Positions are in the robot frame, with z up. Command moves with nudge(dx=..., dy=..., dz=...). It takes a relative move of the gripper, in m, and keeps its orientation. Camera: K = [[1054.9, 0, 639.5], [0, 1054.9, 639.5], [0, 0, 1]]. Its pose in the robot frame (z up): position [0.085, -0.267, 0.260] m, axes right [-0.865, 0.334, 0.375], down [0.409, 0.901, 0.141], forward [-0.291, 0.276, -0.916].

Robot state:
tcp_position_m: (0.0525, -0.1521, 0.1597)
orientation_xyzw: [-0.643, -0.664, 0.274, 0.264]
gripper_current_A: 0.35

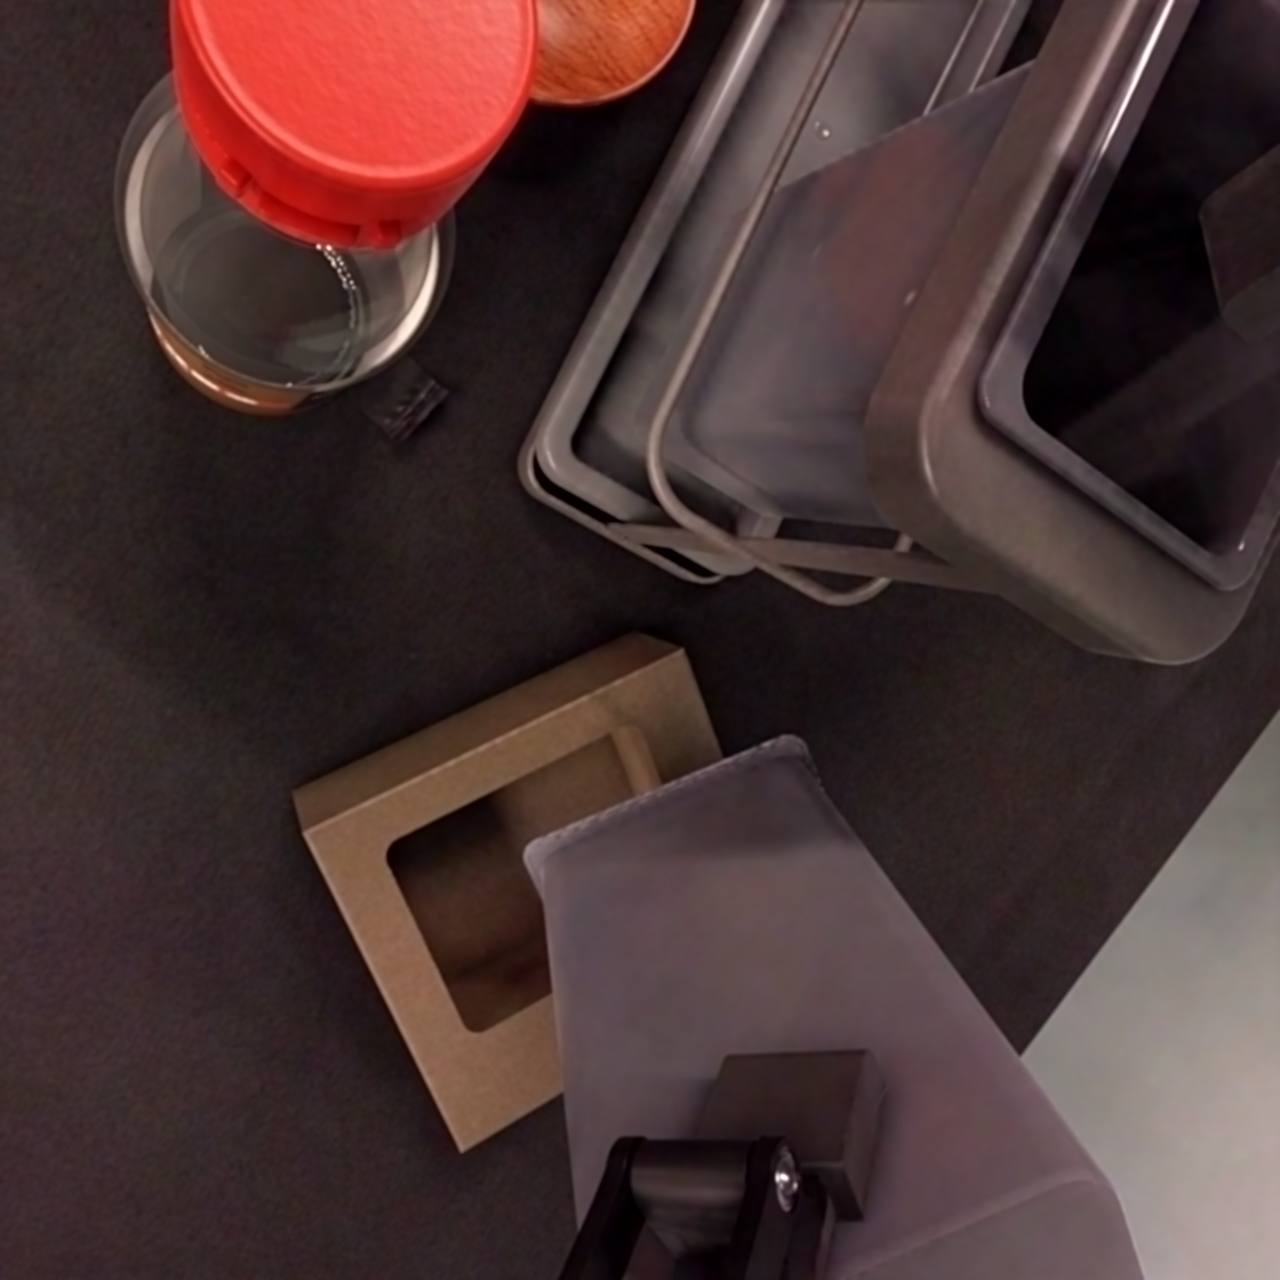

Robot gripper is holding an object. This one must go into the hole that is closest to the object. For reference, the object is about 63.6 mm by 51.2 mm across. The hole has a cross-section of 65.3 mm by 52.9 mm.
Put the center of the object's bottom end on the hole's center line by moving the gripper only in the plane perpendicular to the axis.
nudge(dx=0.0238, dy=-0.0026, dz=0.0000)
